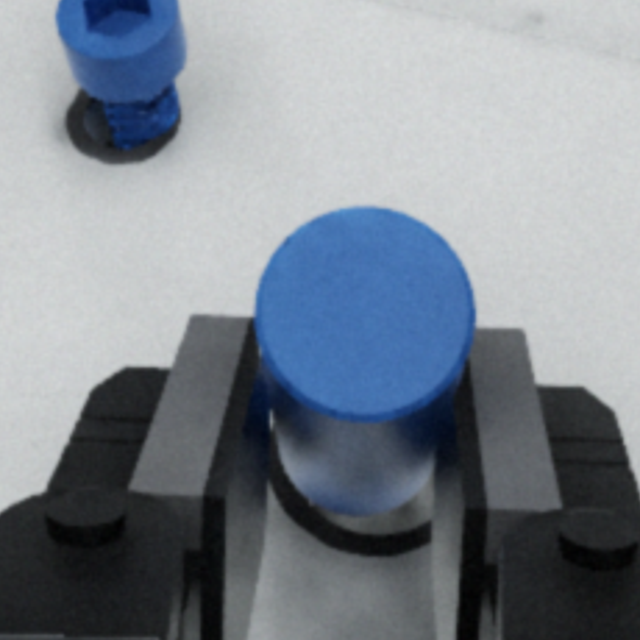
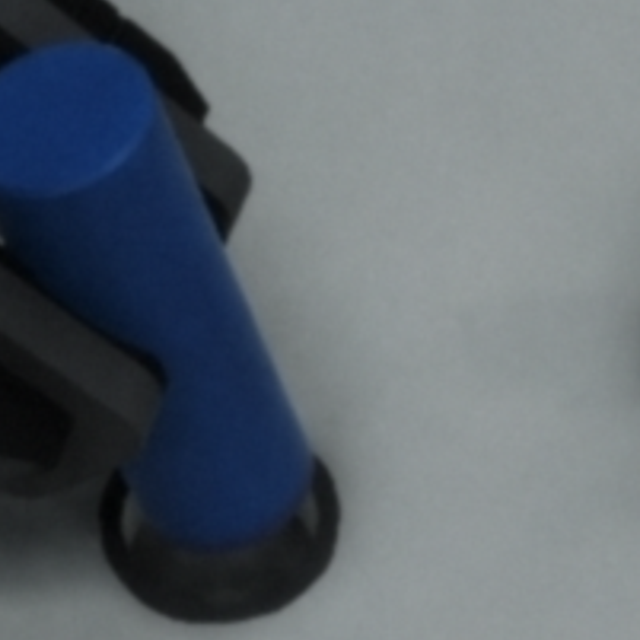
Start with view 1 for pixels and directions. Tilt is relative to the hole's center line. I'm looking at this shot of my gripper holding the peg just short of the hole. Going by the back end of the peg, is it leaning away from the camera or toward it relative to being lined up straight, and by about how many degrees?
Toward the camera, 15°
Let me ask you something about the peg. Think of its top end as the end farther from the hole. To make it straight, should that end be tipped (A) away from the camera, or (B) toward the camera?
A
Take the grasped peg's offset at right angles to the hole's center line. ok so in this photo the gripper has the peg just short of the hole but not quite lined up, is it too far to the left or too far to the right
too far to the left
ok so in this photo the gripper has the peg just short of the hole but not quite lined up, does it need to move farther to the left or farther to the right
farther to the right
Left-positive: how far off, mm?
2.0 mm
